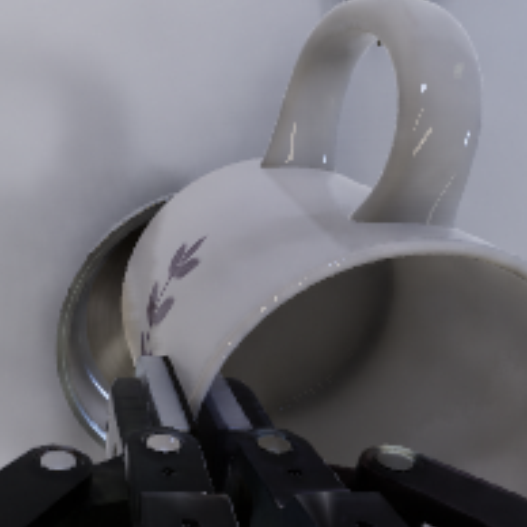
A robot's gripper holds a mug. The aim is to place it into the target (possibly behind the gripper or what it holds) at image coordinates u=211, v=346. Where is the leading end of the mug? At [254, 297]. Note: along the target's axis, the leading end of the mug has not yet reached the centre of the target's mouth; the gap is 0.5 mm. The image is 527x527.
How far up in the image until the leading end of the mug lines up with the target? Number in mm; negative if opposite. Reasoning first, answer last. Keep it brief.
Leading end at [254, 297], target at [211, 346]
Gap along the axis ≈ 0.5 mm
Pushed straight in, it lands at [254, 296]
Its miss has a component of 49.9 px up in the image
Scale that way ≈ 3.06 px/mm
Offset = 49.9 / 3.06 = 16.3 mm
Answer: -16.3

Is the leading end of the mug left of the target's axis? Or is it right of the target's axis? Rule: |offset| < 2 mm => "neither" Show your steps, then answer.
Leading end at [254, 297], target at [211, 346]
Gap along the axis ≈ 0.5 mm
Pushed straight in, it lands at [254, 296]
Its miss has a component of 37.0 px right
Scale that way ≈ 3.19 px/mm
Offset = 37.0 / 3.19 = 11.6 mm
Answer: Right

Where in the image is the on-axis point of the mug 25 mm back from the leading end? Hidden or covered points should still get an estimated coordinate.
[278, 324]

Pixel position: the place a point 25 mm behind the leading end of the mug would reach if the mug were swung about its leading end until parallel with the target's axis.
[278, 325]
